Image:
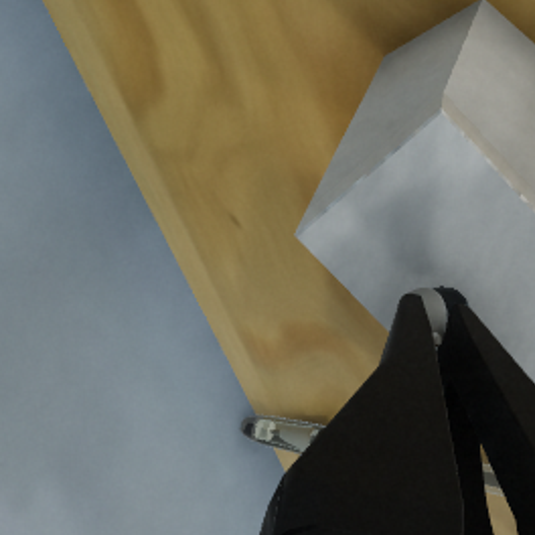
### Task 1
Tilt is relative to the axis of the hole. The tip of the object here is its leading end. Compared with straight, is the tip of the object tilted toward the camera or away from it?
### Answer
The tip is tilted 8° away from the camera.

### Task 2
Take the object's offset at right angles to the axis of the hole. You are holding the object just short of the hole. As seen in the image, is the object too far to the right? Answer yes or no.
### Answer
No

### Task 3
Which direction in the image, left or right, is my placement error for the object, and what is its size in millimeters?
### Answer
Left, 4.1 mm

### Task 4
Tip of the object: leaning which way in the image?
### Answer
Left

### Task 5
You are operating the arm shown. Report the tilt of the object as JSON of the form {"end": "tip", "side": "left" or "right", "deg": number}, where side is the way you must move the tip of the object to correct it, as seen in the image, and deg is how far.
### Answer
{"end": "tip", "side": "right", "deg": 11}

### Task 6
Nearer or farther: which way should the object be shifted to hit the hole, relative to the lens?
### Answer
Farther

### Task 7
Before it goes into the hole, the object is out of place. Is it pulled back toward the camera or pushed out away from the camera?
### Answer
Pulled back
